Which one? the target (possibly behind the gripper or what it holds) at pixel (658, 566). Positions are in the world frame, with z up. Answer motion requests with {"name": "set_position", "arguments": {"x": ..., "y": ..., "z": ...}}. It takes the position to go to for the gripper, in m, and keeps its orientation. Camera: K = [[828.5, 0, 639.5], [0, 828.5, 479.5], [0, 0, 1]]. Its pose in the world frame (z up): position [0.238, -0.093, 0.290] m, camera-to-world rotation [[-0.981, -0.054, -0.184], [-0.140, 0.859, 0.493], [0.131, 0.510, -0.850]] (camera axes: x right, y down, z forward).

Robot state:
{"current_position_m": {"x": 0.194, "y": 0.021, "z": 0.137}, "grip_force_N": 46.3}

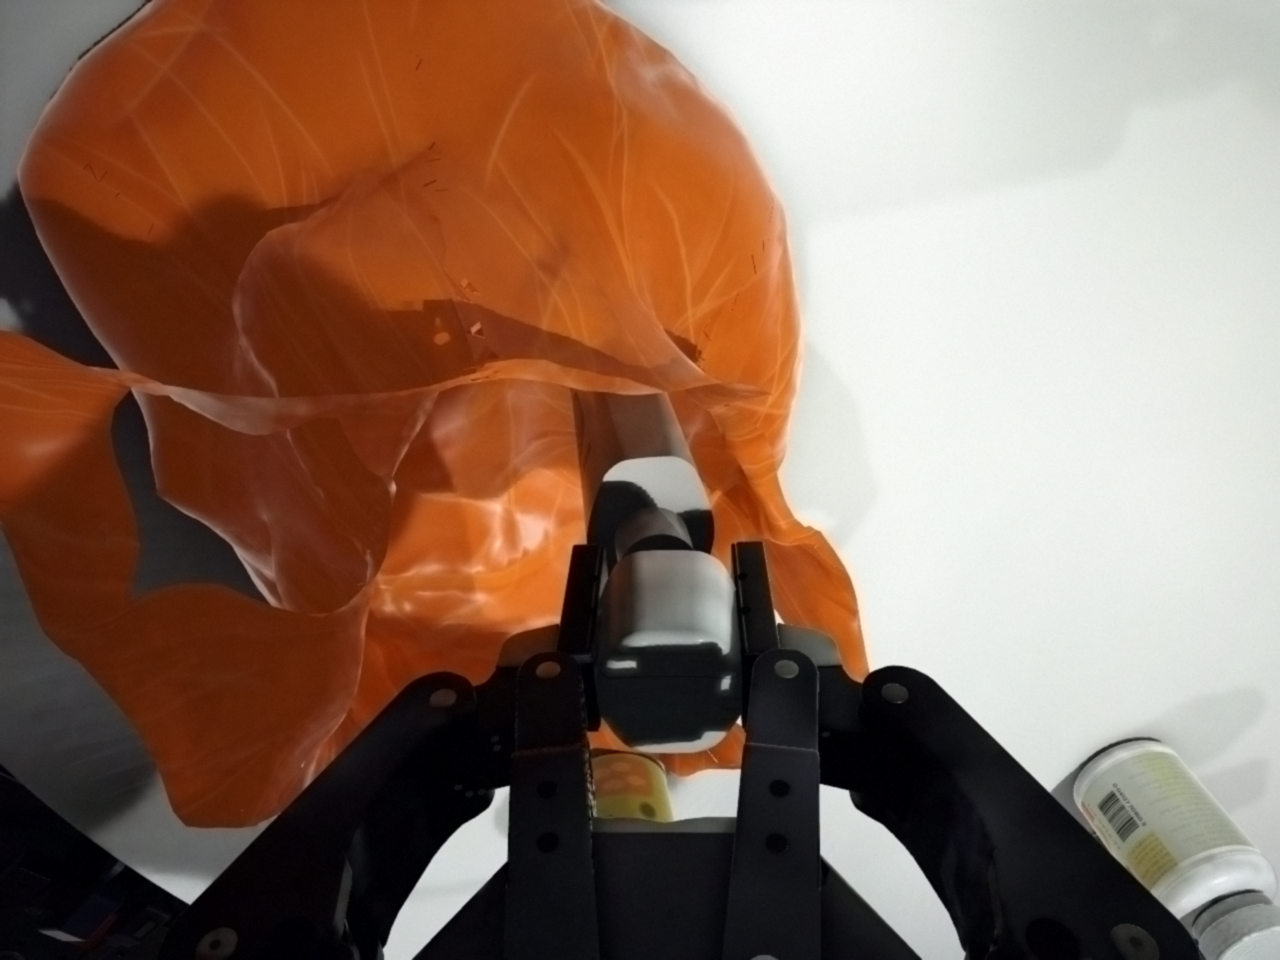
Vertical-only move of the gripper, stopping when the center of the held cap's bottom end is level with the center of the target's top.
{"name": "set_position", "arguments": {"x": 0.194, "y": 0.021, "z": 0.122}}
